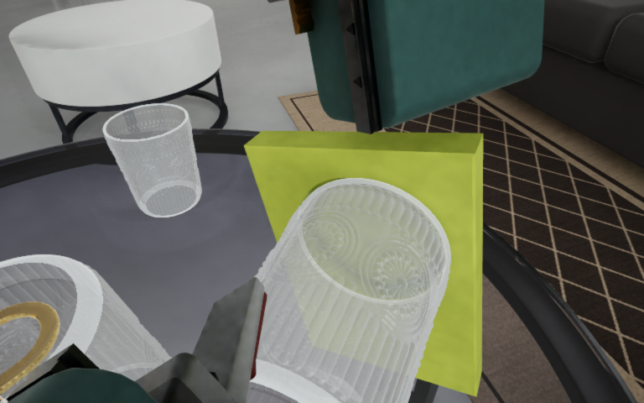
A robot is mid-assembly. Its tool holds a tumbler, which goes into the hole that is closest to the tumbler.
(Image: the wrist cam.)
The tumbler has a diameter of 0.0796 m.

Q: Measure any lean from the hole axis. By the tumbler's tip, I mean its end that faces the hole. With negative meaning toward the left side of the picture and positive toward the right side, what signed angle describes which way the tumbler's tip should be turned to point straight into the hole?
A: +3°
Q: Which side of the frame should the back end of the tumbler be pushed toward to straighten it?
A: Left
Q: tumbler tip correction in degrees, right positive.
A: 3
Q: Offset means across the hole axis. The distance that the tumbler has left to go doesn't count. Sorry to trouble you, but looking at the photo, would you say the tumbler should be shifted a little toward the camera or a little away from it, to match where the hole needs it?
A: away
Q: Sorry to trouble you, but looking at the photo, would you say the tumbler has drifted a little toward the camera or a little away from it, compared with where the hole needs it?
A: toward
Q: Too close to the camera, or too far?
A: Too close.
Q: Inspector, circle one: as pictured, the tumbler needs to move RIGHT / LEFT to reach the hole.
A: Left
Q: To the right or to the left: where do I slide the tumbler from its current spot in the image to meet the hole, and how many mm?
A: To the left, 2.8 mm
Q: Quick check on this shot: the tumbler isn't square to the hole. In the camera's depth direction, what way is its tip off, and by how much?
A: Away from the camera, 4°
